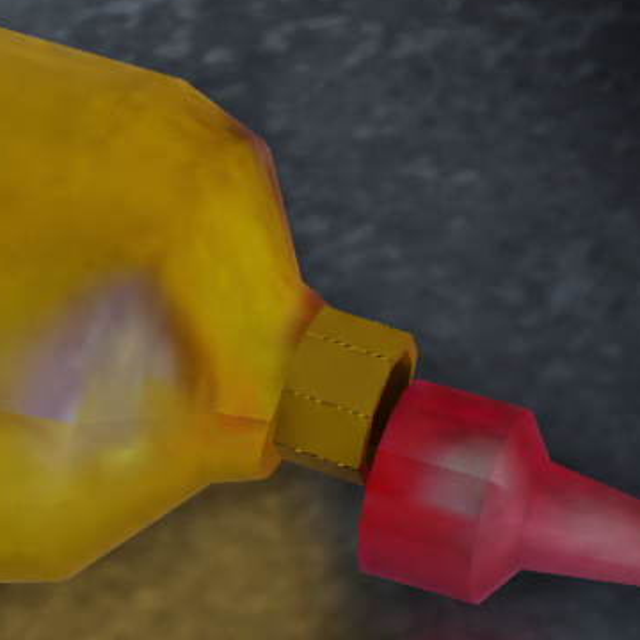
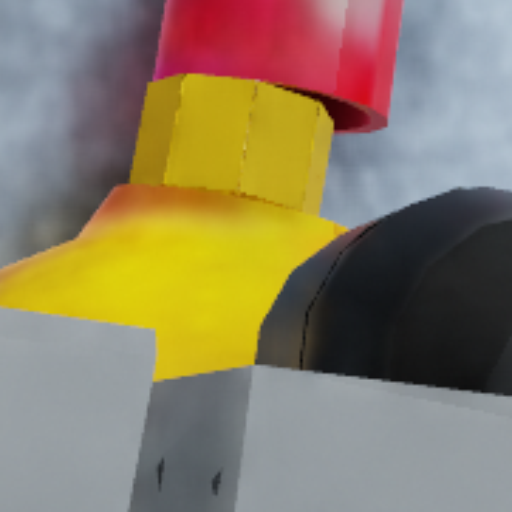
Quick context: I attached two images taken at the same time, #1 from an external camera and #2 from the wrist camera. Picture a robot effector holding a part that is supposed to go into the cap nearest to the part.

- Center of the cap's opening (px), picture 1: (394, 476)
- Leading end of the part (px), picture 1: (389, 410)
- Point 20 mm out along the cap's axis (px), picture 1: (205, 421)
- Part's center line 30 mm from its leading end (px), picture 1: (107, 317)
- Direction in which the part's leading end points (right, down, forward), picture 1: [0.94, 0.28, -0.22]
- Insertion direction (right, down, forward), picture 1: [0.94, 0.22, -0.25]
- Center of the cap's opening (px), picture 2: (270, 103)
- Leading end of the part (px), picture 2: (241, 103)
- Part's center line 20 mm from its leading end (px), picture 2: (198, 346)
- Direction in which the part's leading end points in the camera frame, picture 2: [0.19, -0.93, 0.31]
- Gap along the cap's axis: 1.6 mm
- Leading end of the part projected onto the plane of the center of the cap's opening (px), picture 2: (244, 84)
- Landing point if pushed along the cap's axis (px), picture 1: (404, 415)
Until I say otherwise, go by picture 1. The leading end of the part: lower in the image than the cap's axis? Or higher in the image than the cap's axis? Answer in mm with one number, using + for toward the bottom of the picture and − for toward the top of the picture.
-5.8
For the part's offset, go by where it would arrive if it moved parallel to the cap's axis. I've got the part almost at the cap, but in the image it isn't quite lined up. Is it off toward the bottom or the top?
top
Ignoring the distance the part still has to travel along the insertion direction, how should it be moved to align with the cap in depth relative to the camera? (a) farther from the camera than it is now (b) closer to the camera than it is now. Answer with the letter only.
a
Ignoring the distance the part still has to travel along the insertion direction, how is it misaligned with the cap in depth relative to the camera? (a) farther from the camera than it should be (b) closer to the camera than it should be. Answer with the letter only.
b
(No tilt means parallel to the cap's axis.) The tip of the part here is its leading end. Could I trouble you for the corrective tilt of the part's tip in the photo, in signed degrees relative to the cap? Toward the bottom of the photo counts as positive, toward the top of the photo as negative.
-3°
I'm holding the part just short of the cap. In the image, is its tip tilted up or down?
Down
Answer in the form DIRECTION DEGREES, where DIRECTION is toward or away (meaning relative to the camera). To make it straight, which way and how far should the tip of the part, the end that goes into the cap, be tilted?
toward 3
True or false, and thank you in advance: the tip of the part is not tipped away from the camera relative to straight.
False
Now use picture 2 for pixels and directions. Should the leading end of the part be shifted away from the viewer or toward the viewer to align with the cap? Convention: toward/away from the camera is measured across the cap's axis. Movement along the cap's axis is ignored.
Away
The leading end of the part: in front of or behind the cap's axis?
In front
